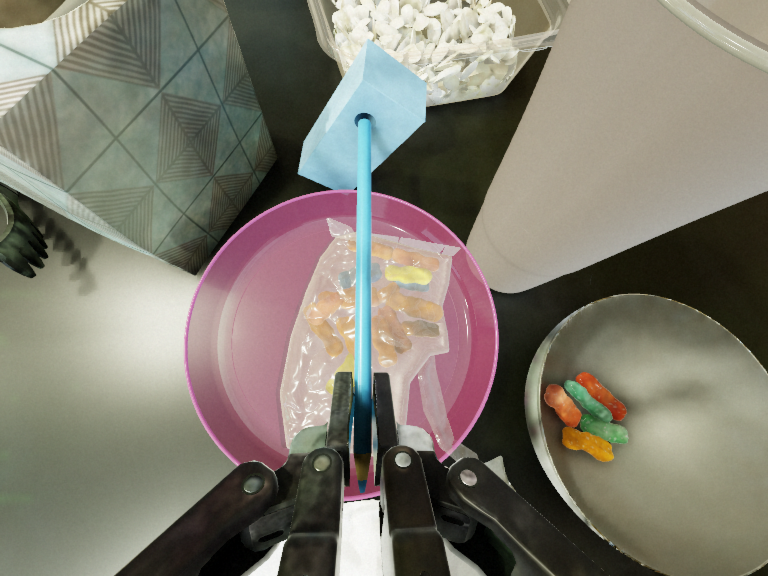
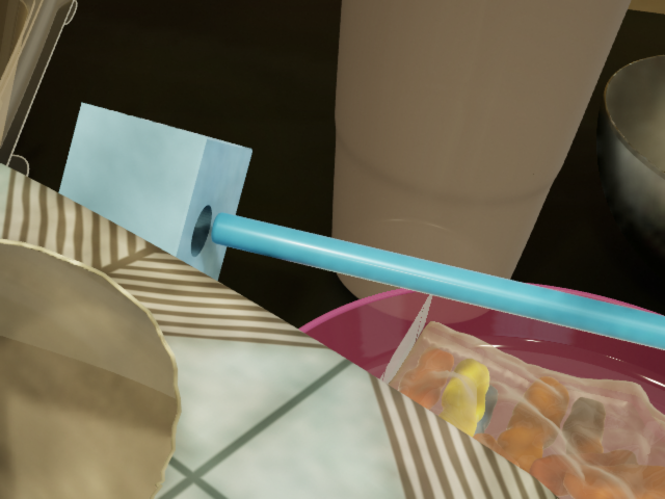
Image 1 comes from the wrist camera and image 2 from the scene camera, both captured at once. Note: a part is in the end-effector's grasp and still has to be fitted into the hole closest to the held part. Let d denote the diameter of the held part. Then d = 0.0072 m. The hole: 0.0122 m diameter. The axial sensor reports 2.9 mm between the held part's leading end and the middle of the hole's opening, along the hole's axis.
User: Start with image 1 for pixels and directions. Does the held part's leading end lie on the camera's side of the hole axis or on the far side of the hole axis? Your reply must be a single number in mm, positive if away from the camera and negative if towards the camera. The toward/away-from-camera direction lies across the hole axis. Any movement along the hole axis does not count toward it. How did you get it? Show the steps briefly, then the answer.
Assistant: Image 1: leading end at (364, 122), hole at (365, 121)
Image 2: leading end at (214, 226), hole at (201, 231)
Let g be the gap along the axis, d the offset away from image 1's camera, and s the offset to the right in image 1
s ≈ -0.3 mm
In image 1 it looks 0.5 mm out along the axis: 0.7 g + 0.71 d = 0.5
In image 2 it looks -1.7 mm across the axis (down is positive): 0.86 d - 0.52 s = -1.7
Solving: g = 2.9 mm, d = -2.2 mm
Answer: -2.2
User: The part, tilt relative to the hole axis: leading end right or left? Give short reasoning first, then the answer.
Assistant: Leading end at (364, 122)
50 mm back along its center line: (364, 201)
If it were straight, that would be at (355, 201)
The difference has a component of 8.9 px right
At about 2.01 px/mm, that's 8.9 / 2.01 = 4.4 mm
Its rear end leans asin(4.4 / 50) = 5° that way, so its leading end points left
Answer: left
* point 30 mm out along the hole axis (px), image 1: (359, 166)
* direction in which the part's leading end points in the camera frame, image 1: [-0.01, -0.95, 0.31]
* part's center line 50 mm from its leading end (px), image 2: (433, 278)
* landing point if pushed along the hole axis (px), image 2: (202, 223)
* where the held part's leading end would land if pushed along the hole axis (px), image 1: (365, 118)
